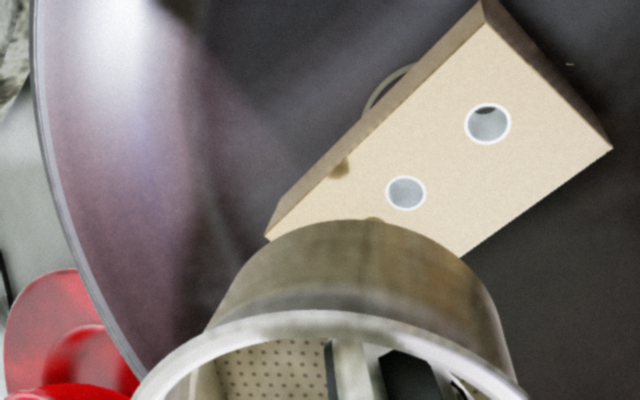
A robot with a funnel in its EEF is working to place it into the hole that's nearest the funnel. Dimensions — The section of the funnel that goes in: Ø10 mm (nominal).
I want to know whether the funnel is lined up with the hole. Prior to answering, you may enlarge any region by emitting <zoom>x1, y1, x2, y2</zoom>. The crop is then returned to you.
<zoom>300, 90, 520, 310</zoom>
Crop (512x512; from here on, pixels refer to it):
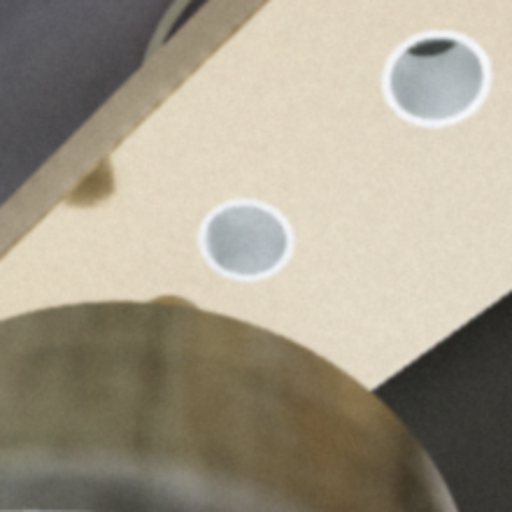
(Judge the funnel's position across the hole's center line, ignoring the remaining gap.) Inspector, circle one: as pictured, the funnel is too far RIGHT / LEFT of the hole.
Left
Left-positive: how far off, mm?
8.0 mm
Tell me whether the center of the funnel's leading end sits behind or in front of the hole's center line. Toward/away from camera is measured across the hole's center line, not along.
behind
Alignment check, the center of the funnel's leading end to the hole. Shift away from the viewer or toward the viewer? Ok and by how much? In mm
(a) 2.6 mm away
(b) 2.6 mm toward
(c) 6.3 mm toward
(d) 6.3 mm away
c
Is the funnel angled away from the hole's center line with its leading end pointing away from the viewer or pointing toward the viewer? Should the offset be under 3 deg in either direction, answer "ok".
away
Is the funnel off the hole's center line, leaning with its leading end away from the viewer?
yes
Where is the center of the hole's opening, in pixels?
(245, 240)
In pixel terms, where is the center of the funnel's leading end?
(169, 330)
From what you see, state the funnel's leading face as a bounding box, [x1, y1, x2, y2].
[131, 295, 208, 364]
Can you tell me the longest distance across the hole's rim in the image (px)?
82
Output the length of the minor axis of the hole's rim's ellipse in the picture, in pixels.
69
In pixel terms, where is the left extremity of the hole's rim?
(205, 234)
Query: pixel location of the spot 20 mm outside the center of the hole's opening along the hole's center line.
(235, 323)
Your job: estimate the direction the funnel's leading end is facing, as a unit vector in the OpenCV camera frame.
[0.14, -0.38, 0.91]
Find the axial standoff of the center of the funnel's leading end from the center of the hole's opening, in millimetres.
14.8
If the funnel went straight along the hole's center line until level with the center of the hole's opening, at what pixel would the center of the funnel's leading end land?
(181, 270)
